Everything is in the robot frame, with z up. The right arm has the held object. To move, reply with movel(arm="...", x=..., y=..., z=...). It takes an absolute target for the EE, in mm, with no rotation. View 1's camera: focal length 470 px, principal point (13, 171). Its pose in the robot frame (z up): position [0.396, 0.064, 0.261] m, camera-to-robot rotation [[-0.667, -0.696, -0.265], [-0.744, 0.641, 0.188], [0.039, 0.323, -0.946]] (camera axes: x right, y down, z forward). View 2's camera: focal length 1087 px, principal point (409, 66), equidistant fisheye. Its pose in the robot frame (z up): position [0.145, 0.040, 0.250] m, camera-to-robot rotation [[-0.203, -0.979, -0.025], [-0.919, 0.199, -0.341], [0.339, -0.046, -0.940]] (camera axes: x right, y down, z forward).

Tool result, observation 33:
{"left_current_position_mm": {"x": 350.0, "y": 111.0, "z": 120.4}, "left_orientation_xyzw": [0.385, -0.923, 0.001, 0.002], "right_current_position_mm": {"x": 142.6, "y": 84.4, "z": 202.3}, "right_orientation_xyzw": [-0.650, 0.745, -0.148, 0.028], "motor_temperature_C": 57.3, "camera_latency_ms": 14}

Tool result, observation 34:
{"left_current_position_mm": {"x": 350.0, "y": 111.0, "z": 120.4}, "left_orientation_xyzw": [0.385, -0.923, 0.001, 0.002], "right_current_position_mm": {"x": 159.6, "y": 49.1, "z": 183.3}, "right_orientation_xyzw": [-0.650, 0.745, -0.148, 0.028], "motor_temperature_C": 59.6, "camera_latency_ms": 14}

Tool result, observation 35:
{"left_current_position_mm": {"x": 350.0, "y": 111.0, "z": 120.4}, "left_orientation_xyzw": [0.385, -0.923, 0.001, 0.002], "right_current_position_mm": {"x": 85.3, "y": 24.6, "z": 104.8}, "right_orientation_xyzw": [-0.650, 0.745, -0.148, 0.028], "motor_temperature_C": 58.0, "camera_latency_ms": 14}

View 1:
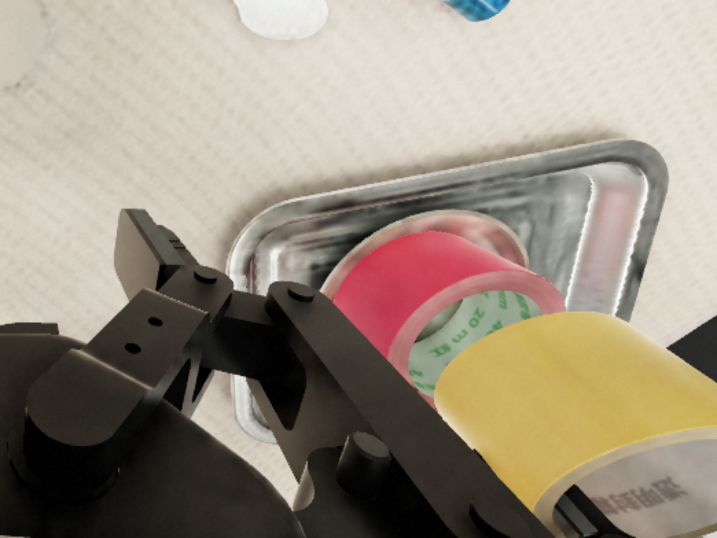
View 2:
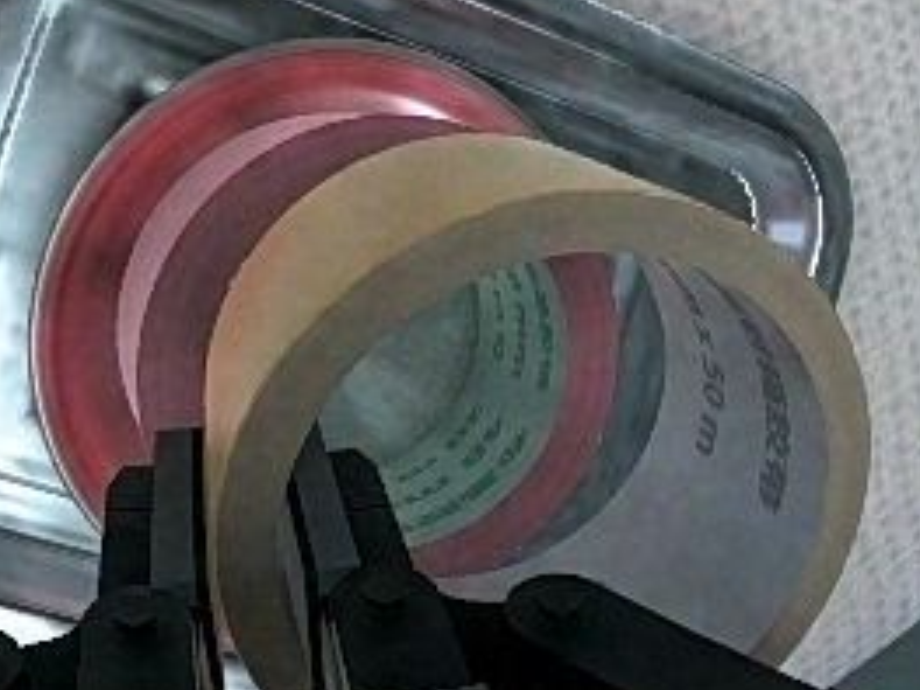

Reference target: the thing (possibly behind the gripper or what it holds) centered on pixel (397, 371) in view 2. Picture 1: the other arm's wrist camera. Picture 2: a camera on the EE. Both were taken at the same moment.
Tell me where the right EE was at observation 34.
{"x": 159.6, "y": 49.1, "z": 183.3}
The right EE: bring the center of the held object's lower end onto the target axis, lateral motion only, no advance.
movel(arm="right", x=84.3, y=29.0, z=104.8)
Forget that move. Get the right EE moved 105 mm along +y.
movel(arm="right", x=85.3, y=129.6, z=104.8)
